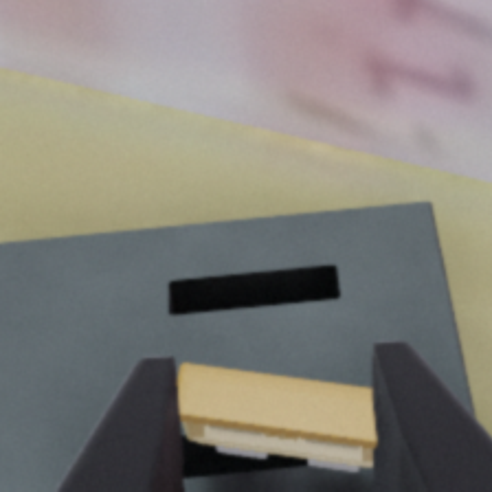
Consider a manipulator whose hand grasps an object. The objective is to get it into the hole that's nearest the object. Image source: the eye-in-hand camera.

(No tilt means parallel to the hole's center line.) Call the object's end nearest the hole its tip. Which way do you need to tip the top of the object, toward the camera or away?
away
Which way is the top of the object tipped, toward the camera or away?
toward
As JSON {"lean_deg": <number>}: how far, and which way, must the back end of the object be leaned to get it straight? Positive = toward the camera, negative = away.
{"lean_deg": -11}
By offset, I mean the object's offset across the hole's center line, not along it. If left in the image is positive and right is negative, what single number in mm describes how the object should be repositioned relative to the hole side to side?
+2.1 mm
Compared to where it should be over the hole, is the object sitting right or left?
right
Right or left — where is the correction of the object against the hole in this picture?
Left
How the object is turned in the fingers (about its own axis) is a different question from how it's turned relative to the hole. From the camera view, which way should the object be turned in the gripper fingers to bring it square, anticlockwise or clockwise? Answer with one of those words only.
anticlockwise
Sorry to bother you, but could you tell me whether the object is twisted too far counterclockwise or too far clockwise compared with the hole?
Clockwise
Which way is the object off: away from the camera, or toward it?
toward
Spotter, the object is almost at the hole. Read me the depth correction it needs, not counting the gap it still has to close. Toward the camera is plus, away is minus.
-2.2 mm
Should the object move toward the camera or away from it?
away
